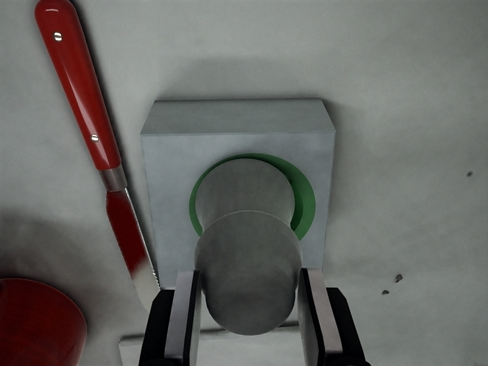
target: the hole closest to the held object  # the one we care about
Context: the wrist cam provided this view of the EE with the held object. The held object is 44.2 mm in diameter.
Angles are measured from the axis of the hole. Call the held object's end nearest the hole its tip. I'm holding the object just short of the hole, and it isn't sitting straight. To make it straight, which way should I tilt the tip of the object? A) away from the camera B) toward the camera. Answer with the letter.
B
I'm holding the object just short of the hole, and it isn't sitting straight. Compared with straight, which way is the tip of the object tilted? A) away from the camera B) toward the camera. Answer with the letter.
A
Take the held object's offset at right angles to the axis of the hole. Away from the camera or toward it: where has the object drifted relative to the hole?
Toward it
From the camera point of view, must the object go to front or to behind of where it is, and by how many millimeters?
To behind, 6.7 mm
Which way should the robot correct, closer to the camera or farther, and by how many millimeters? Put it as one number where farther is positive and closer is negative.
+6.7 mm
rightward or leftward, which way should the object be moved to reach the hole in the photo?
rightward
